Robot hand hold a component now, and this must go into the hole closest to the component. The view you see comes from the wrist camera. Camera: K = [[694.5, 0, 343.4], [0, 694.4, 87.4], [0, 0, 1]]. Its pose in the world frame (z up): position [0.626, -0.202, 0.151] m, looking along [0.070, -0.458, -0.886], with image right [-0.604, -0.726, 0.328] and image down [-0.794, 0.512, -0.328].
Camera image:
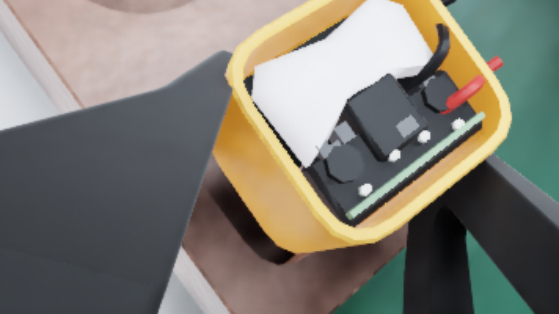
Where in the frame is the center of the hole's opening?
(296, 145)
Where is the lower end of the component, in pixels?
(312, 147)
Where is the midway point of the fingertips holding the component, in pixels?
(330, 120)
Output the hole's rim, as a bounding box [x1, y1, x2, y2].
[179, 40, 403, 264]
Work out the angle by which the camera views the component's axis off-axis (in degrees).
19.9 deg
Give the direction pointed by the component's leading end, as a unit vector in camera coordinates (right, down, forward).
[-0.31, 0.30, 0.91]
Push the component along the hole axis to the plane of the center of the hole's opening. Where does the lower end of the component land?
(297, 160)
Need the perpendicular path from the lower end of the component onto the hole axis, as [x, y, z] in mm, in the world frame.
[2.5, -1.7, 0.0]
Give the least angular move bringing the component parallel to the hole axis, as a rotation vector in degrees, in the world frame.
[2, 1, 0]
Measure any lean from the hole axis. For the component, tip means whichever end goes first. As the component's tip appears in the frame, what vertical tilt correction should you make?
Tip tilted down
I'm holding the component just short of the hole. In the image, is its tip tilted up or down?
Up
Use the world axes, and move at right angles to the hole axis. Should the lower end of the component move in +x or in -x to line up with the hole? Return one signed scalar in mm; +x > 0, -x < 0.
2
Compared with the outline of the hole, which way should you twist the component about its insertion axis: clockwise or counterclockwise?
Twist it counterclockwise.
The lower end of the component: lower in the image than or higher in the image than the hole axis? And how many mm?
lower, 3 mm
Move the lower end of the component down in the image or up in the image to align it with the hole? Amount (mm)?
up, 3 mm
